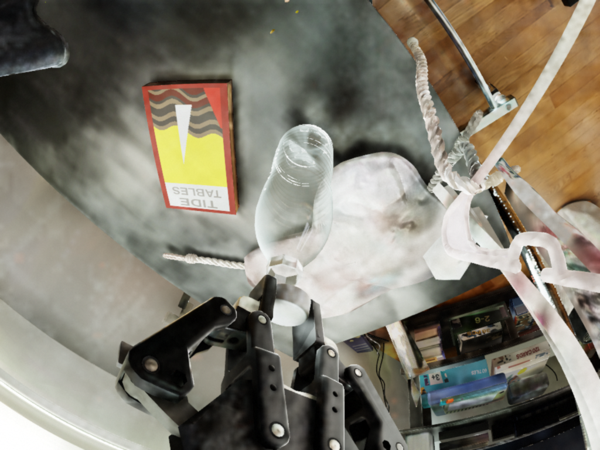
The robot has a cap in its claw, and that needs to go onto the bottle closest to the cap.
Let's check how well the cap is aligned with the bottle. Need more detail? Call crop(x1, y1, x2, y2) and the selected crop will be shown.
crop(240, 240, 340, 340)
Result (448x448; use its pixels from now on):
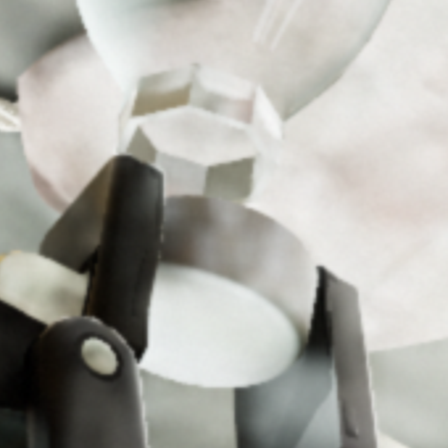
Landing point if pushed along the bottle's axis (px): x=228, y=159
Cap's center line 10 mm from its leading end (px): x=197, y=321

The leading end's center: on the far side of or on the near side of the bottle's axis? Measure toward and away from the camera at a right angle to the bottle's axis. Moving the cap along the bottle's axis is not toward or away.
Near side
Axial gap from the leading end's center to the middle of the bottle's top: 19 mm

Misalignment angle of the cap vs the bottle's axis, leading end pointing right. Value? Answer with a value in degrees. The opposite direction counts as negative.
3
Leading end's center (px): x=211, y=262
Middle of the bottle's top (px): x=194, y=161
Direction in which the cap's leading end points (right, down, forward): [0.16, -0.63, 0.76]

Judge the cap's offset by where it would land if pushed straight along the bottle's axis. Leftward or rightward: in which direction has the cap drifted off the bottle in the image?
Rightward

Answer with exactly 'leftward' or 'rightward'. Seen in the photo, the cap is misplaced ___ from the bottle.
rightward
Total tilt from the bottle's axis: 3 degrees
